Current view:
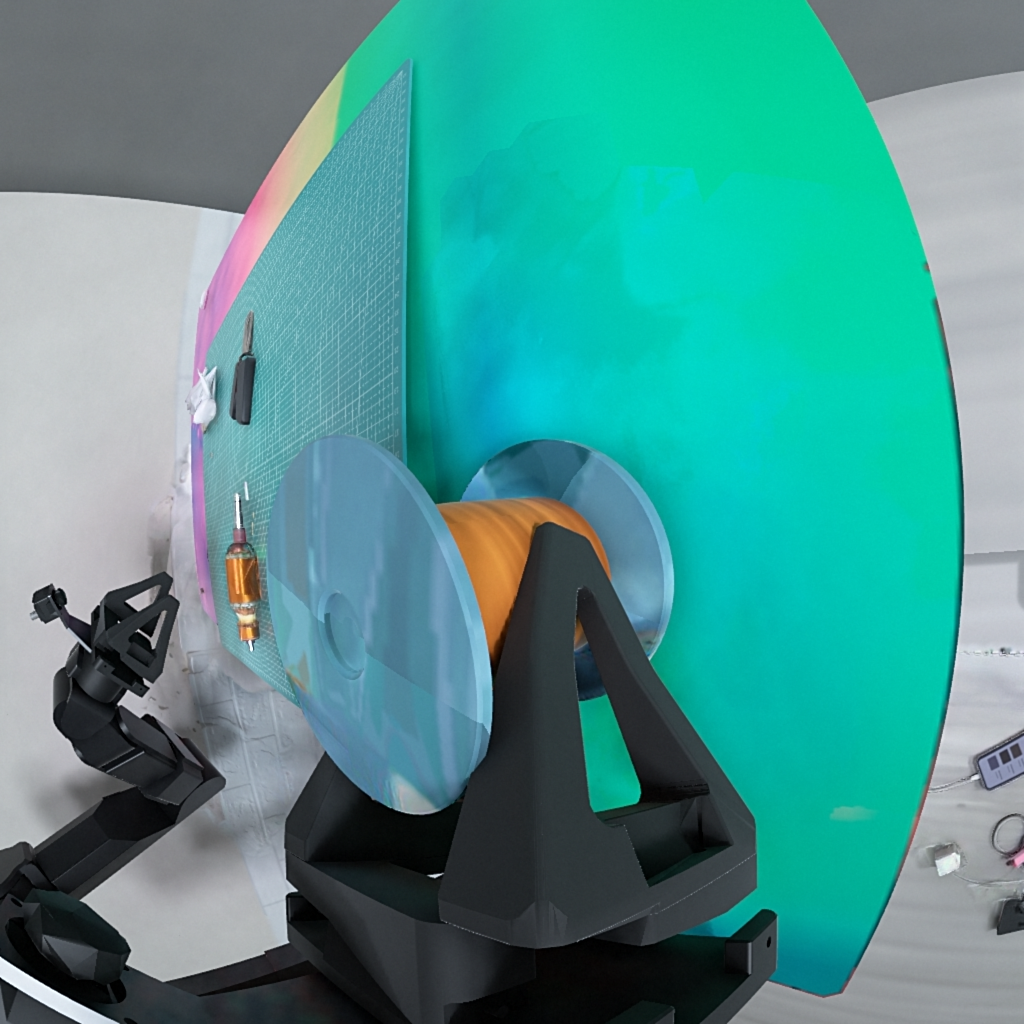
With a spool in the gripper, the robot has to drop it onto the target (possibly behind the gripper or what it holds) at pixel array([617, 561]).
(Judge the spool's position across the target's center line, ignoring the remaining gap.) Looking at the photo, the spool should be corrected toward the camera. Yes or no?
Yes
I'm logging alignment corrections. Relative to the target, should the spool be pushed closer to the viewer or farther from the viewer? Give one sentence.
It should be pushed closer to the viewer.
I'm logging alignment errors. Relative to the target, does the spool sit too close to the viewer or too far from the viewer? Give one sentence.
It sits too far from the viewer.
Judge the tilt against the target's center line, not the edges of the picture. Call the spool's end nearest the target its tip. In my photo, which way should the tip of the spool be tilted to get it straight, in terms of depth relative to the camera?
Toward the camera
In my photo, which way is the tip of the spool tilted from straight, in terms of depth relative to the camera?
Away from the camera
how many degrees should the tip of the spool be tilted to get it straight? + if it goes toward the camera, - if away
+4°
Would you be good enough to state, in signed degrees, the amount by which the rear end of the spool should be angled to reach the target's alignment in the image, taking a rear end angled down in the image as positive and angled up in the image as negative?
-4°
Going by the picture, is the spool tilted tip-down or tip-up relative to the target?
tip-up
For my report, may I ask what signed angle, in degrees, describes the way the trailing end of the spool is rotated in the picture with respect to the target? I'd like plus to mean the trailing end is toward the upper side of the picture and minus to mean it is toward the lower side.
-4°
